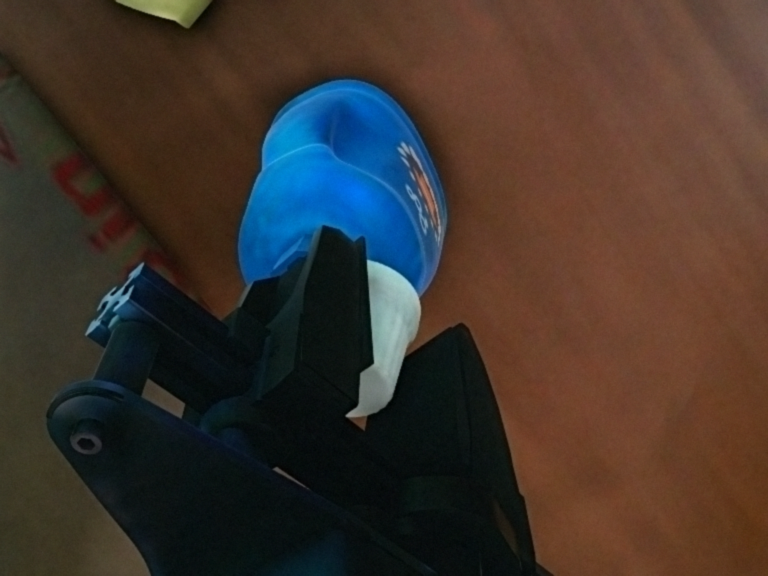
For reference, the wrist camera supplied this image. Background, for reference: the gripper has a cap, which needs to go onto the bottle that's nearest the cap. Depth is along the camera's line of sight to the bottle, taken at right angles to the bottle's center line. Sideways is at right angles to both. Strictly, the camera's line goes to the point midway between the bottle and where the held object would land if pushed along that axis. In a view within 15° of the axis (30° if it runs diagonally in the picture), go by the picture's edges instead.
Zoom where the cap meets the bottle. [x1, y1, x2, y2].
[170, 170, 520, 520]
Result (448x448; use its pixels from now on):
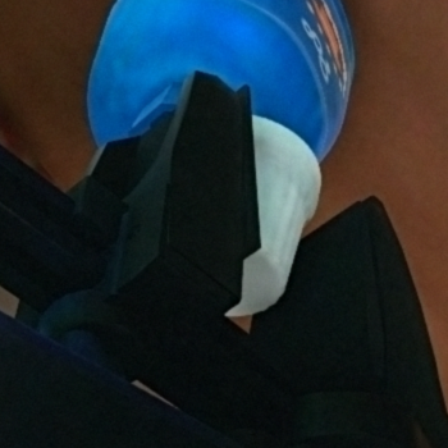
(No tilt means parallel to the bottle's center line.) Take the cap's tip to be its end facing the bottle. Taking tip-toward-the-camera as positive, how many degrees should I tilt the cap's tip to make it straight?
-24 degrees
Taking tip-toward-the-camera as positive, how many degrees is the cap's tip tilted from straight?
24 degrees
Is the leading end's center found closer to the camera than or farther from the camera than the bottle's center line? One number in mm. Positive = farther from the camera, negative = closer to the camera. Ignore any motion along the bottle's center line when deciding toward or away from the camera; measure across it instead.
-4.6
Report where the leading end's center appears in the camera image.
(245,167)
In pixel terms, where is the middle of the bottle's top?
(183,157)
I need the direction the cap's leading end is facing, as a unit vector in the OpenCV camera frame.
[0.15, -0.69, 0.71]
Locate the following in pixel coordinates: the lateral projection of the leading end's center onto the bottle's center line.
(177,169)
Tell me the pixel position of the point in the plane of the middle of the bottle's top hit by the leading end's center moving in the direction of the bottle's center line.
(248,156)
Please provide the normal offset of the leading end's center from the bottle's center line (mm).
11.5 mm
